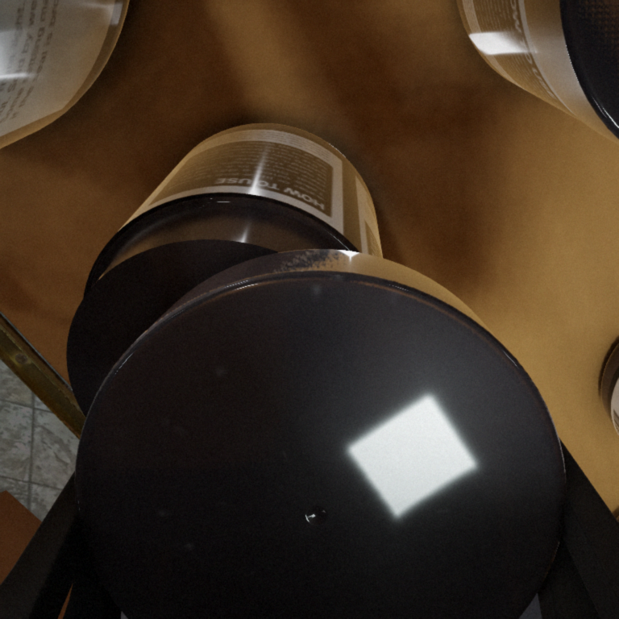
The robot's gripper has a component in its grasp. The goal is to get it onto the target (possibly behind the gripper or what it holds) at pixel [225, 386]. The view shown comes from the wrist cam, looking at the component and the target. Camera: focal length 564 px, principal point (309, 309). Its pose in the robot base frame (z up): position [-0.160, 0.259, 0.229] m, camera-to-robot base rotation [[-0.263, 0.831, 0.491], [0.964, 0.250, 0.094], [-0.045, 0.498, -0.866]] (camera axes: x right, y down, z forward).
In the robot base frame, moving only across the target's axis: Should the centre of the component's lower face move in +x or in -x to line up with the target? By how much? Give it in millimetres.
+x, 6.4 mm

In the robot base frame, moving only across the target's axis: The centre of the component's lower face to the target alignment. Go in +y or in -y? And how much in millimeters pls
-y, 24.4 mm

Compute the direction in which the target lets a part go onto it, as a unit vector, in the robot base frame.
[0.00, 0.00, -1.00]

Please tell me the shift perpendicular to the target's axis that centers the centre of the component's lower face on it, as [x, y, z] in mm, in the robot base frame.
[6.4, -24.4, 0.0]

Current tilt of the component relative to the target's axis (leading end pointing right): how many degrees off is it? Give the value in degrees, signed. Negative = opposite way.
2

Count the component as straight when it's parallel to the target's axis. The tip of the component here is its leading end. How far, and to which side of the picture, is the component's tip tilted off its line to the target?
2° to the right

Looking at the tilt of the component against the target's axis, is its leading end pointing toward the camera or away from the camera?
away

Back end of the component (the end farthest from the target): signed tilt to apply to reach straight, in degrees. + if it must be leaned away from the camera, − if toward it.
14°
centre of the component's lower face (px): (319, 449)
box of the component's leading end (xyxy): [118, 249, 524, 614]
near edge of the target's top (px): (241, 240)
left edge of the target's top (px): (65, 361)
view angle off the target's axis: 39 degrees
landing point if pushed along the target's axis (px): (321, 390)
